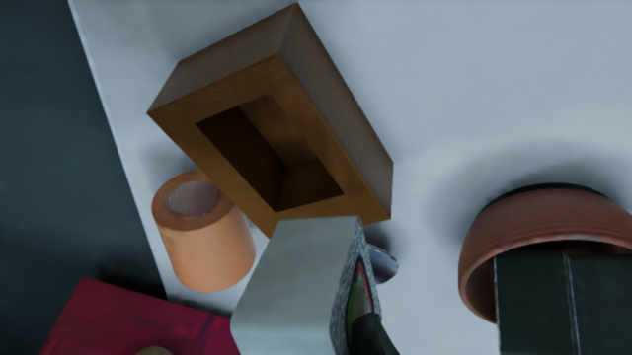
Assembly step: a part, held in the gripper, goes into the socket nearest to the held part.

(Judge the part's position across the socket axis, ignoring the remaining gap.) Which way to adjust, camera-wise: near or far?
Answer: Near.

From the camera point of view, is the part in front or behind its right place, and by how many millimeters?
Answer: Behind, 9 mm

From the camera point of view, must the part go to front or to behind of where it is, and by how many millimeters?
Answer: To front, 9 mm

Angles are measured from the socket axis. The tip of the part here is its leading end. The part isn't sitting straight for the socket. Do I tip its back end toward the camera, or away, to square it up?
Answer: Away

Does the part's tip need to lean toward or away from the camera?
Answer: It needs to lean toward the camera.

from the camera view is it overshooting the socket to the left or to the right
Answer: to the right

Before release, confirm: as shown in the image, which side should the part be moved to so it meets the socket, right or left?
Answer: Left

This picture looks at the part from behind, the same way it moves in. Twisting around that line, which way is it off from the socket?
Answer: Clockwise.

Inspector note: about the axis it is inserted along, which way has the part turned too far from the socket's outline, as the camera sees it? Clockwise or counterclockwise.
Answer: clockwise

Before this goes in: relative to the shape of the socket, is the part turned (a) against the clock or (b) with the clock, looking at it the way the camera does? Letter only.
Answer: b

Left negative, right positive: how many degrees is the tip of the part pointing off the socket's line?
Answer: 7°
